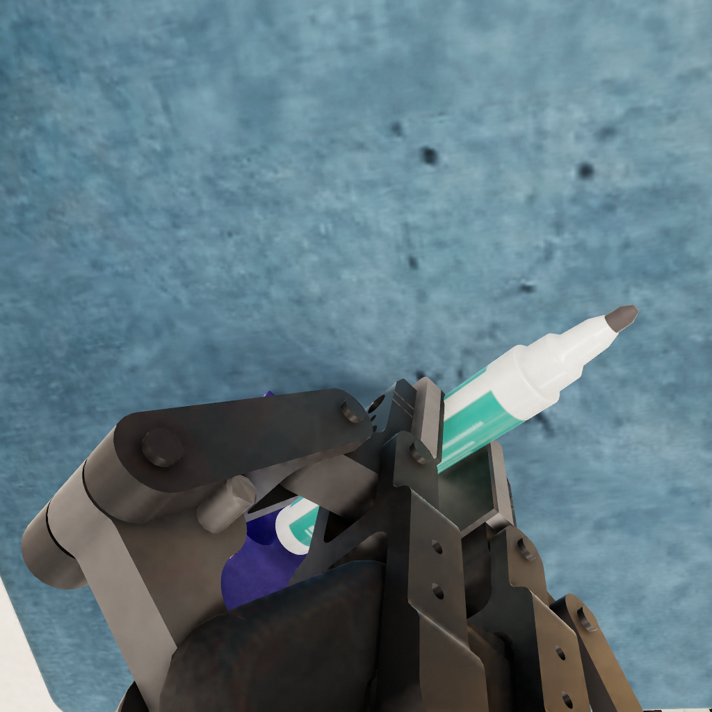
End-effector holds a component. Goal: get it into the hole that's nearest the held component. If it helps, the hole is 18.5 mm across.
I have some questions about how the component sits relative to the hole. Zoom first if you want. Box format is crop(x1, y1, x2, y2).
crop(190, 460, 370, 640)
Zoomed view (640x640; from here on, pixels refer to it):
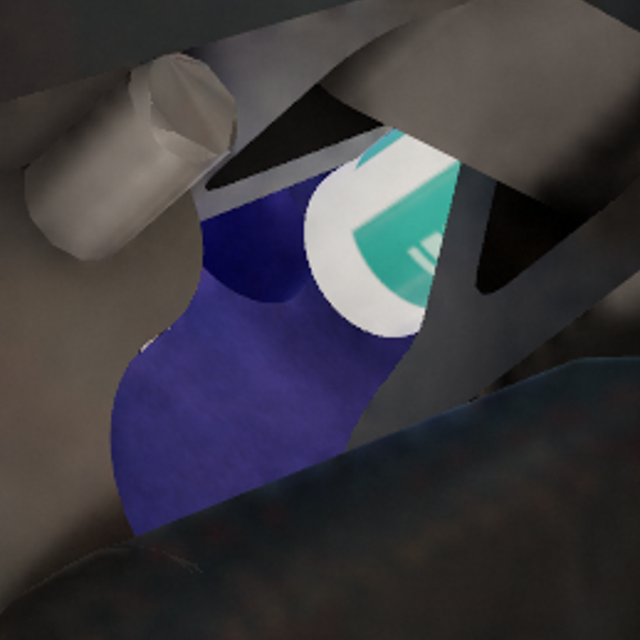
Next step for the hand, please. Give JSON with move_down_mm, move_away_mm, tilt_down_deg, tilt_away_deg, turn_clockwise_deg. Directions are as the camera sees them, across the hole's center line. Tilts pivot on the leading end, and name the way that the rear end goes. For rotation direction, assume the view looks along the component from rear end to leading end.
{"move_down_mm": -10.9, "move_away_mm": 2.8, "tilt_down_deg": -5, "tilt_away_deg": 15, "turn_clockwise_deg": 0}
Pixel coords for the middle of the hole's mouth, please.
[241, 220]
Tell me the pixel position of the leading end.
[376, 251]
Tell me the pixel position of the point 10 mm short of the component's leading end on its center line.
[437, 211]
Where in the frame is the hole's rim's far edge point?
[283, 186]
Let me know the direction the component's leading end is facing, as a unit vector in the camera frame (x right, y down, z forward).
[-0.63, 0.54, 0.57]
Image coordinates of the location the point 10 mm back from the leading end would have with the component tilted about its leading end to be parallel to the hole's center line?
[444, 192]
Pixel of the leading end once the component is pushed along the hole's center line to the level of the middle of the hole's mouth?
[297, 318]
